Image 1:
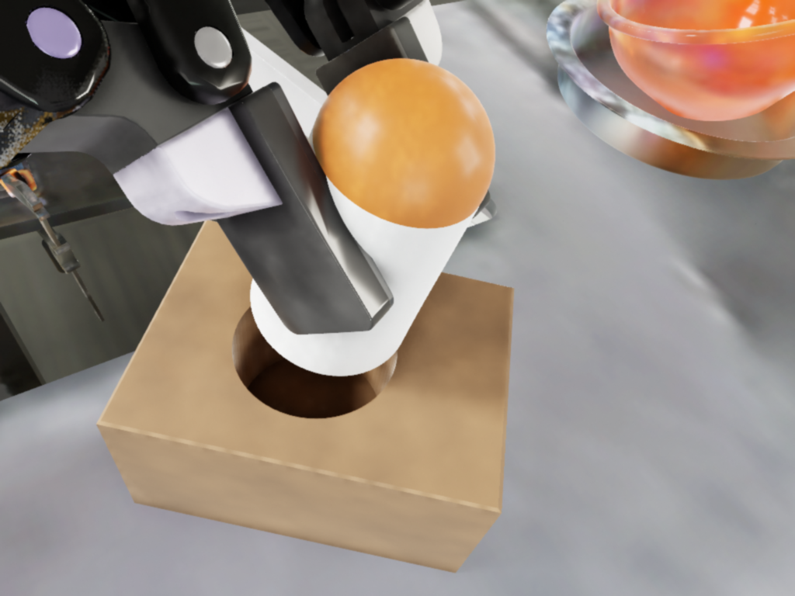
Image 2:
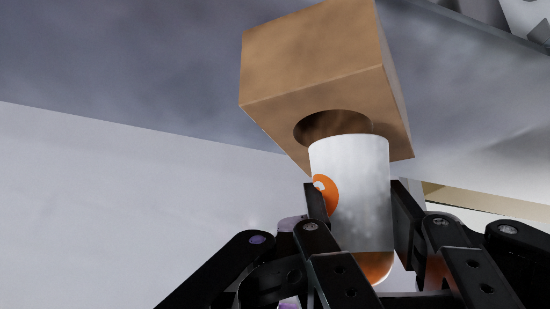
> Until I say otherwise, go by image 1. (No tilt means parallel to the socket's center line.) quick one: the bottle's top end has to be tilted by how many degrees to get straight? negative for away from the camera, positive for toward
-5°

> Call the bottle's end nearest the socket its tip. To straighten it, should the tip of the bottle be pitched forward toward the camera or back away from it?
The tip should be pitched forward toward the camera.

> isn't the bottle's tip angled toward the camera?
no

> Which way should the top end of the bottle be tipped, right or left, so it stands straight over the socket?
It should be tipped left.

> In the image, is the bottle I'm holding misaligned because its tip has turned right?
No

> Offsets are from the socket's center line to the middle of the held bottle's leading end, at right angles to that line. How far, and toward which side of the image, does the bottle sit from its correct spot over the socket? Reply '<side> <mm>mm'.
right 2.4mm

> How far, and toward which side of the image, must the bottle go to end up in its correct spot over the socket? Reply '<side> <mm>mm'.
left 2.4mm

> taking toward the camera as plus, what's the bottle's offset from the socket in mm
-5.6 mm

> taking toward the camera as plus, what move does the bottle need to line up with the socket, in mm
+5.6 mm
